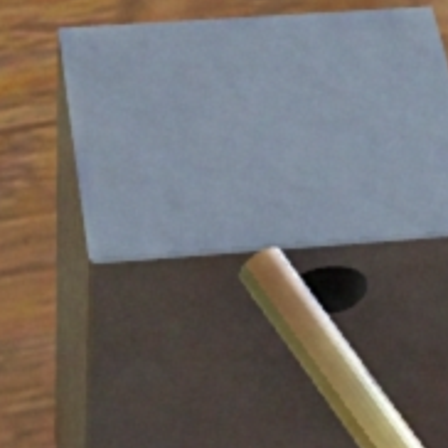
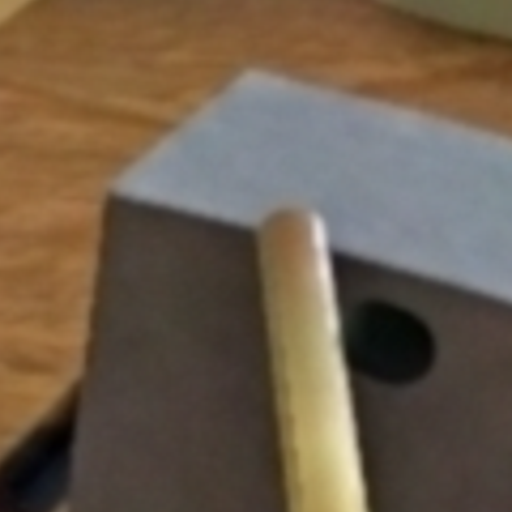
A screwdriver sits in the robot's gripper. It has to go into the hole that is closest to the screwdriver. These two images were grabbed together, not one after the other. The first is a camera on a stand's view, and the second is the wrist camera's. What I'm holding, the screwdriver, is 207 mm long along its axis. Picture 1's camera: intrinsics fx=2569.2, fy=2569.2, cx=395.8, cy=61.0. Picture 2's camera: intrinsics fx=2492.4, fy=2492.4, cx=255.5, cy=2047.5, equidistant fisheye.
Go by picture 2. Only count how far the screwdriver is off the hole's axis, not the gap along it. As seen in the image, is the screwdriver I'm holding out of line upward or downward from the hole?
upward
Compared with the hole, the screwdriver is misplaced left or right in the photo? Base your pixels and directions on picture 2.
Left
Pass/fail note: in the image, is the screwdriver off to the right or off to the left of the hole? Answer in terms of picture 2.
Off to the left
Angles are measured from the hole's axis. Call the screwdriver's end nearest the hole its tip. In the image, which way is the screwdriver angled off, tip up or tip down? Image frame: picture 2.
Tip up
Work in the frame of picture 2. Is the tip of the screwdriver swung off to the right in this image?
No.
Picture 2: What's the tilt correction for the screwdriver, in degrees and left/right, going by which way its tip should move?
20° right
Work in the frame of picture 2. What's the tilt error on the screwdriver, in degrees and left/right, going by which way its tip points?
20° left
